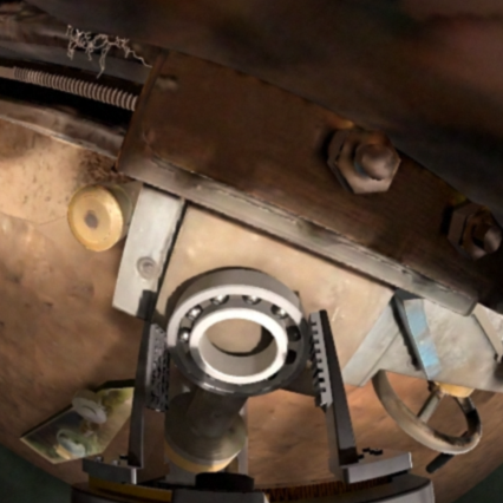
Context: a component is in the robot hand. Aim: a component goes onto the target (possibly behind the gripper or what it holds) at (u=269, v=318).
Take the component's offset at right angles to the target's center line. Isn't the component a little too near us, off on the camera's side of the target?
No

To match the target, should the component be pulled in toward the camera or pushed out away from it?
Pulled in

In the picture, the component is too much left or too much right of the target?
Too much left

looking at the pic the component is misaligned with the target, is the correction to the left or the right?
to the right
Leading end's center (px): (239, 329)
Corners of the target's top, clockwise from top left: (193, 189), (403, 279), (321, 399), (144, 345)
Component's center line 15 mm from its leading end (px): (238, 348)
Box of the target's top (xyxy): [144, 189, 403, 399]
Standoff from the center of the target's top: 5 mm
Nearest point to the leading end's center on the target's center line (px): (270, 323)
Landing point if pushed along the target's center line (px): (240, 324)
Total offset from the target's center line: 16 mm
